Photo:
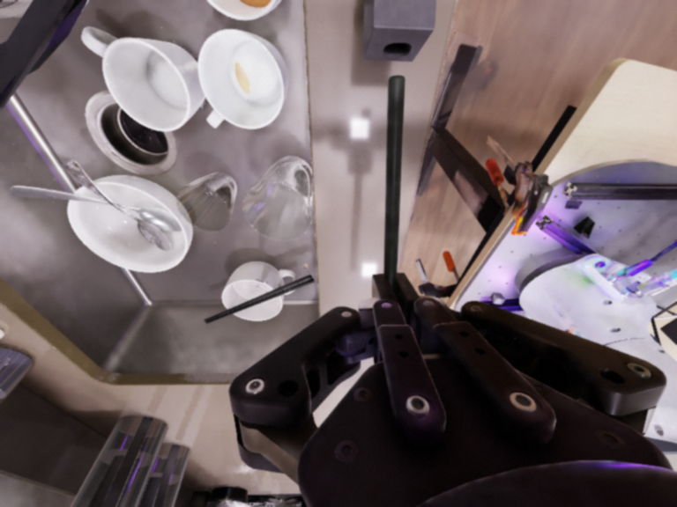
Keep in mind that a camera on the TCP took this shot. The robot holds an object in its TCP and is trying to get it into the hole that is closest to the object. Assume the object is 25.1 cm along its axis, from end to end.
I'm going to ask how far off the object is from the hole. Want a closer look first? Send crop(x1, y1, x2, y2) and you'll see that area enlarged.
crop(300, 0, 470, 170)
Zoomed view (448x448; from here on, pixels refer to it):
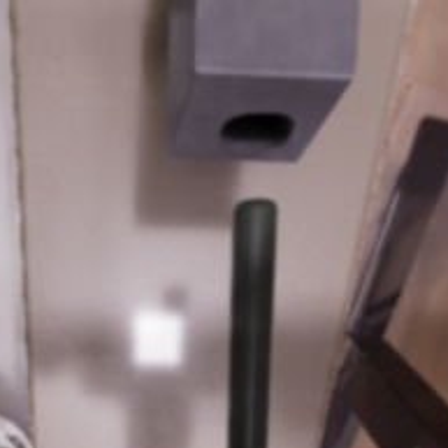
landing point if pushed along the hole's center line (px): (258, 107)
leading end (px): (254, 202)
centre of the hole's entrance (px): (256, 132)
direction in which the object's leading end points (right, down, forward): [-0.03, -0.95, -0.31]
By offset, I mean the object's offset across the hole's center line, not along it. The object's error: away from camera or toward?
Toward the camera.
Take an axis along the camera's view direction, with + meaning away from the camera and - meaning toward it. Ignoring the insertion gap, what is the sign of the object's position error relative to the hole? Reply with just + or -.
-
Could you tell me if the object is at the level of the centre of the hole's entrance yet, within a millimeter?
no
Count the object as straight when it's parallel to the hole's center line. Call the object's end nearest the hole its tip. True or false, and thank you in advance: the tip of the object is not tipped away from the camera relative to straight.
True
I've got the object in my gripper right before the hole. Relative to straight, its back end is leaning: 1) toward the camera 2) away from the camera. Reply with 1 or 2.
2
